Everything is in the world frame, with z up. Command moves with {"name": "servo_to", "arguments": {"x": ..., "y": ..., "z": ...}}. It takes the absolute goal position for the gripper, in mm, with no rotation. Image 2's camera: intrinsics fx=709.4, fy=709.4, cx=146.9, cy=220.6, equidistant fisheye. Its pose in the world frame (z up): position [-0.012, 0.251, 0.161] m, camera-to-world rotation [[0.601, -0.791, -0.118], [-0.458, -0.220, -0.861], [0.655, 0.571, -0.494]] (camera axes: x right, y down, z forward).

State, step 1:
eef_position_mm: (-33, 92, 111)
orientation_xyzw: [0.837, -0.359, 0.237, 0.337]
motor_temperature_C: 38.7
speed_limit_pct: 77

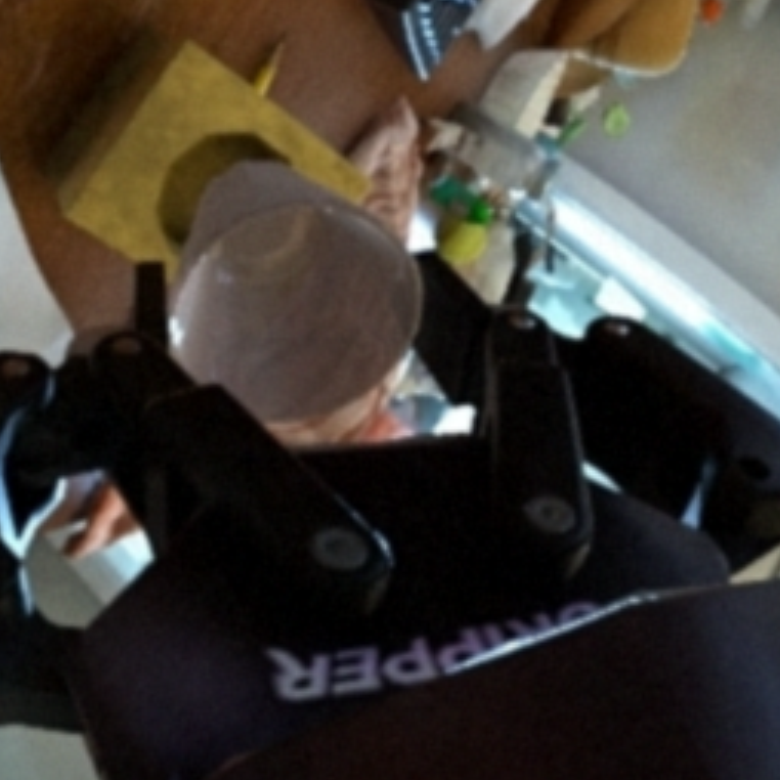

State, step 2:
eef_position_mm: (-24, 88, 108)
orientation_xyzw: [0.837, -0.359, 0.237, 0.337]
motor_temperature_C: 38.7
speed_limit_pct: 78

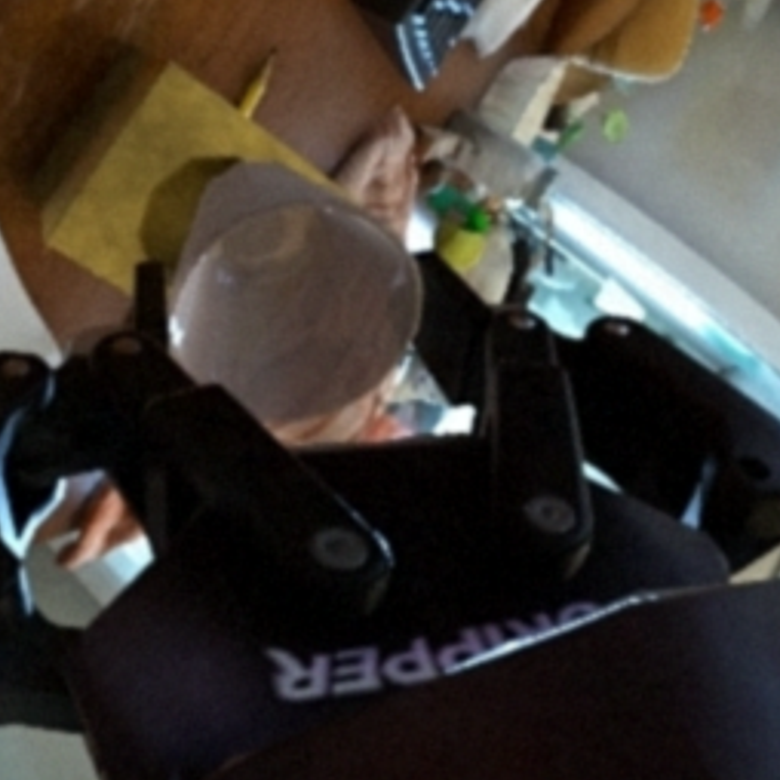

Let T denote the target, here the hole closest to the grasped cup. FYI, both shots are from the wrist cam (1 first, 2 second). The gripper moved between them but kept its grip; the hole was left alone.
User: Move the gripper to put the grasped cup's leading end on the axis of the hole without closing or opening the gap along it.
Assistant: {"name": "servo_to", "arguments": {"x": -36, "y": 89, "z": 107}}
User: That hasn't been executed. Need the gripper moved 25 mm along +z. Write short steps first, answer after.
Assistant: Now at (-24, 88, 108)
Move by (0, 0, 25)
x: -24 + 0 = -24
y: 88 + 0 = 88
z: 108 + 25 = 133
Final answer: {"name": "servo_to", "arguments": {"x": -24, "y": 88, "z": 133}}
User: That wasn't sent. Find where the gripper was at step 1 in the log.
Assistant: (-33, 92, 111)
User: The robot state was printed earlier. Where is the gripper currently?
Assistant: (-24, 88, 108)
